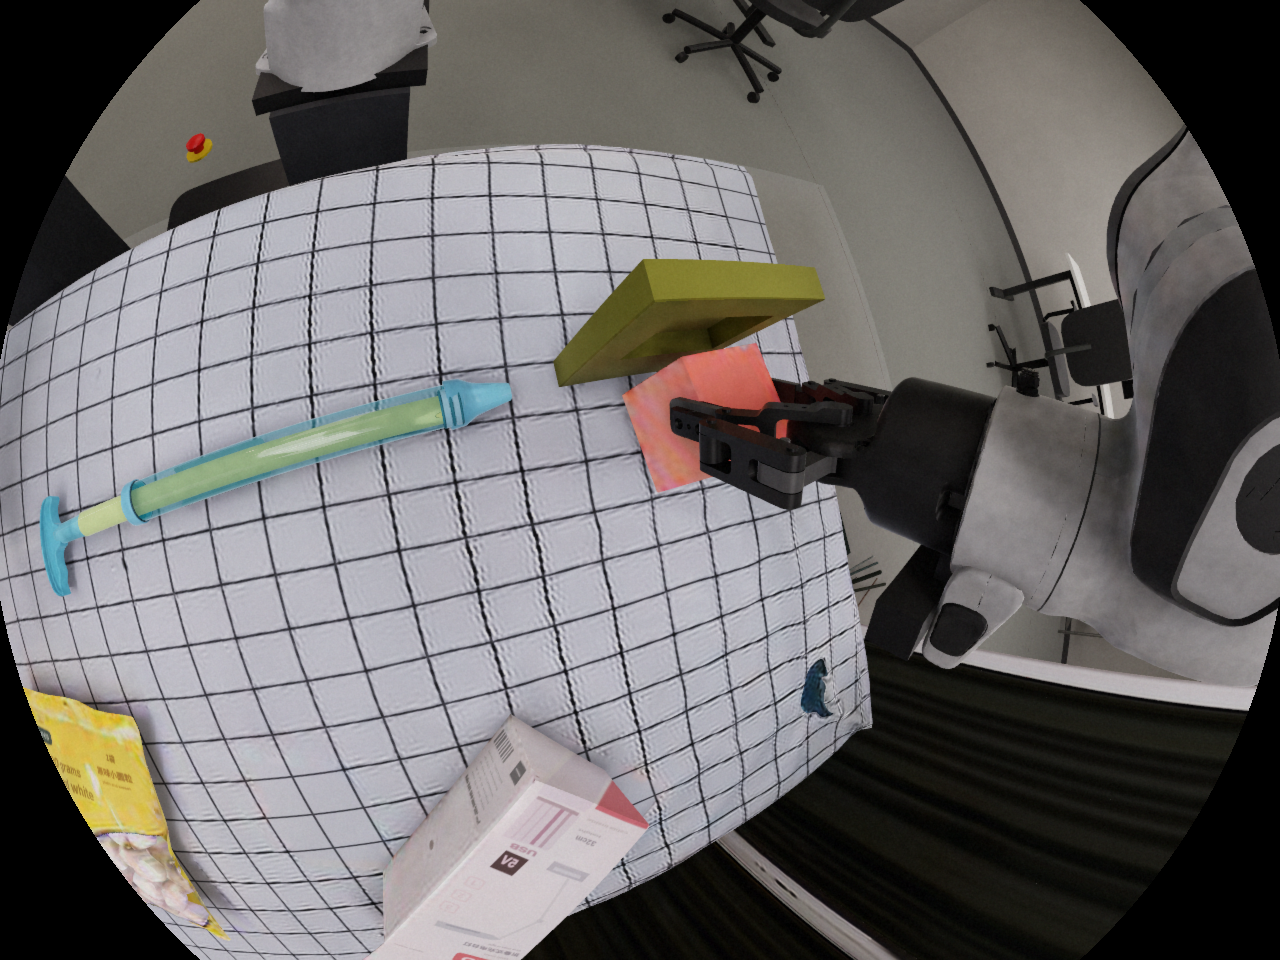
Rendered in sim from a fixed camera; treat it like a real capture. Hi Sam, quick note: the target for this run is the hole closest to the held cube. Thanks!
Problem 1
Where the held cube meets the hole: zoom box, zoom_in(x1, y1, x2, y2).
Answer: zoom_in(540, 230, 810, 500)
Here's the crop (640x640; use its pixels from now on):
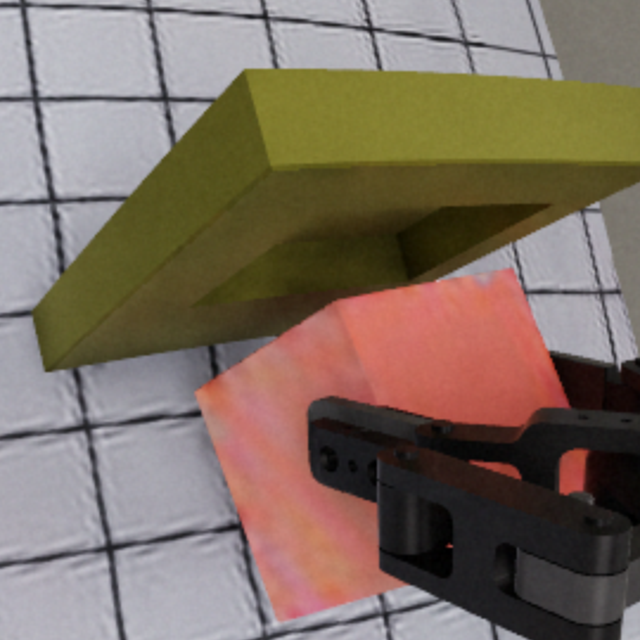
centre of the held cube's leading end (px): (355, 326)
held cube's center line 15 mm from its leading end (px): (374, 375)
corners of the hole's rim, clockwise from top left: (188, 308), (315, 214), (562, 202), (407, 281)
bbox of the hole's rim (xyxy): [188, 202, 562, 308]
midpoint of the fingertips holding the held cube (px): (420, 405)
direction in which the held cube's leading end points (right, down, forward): [-0.35, -0.94, -0.02]
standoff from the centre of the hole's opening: 13.3 mm
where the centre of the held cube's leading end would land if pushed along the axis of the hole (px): (343, 282)
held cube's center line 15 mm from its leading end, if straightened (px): (368, 377)

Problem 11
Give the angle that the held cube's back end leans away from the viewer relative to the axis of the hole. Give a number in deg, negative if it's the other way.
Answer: -1

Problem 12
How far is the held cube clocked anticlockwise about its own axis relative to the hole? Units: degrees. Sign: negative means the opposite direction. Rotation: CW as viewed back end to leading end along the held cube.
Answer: -8

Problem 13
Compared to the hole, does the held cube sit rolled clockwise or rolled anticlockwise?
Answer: clockwise

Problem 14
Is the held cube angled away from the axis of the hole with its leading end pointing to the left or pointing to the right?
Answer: left

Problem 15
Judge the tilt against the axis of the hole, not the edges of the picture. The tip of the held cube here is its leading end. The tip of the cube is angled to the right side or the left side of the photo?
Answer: It is angled to the left side.

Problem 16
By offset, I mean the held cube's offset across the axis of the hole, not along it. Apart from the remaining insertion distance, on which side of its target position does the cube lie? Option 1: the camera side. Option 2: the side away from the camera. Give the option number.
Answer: 2

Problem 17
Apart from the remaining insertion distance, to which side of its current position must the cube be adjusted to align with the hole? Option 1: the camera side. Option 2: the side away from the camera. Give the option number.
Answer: 1
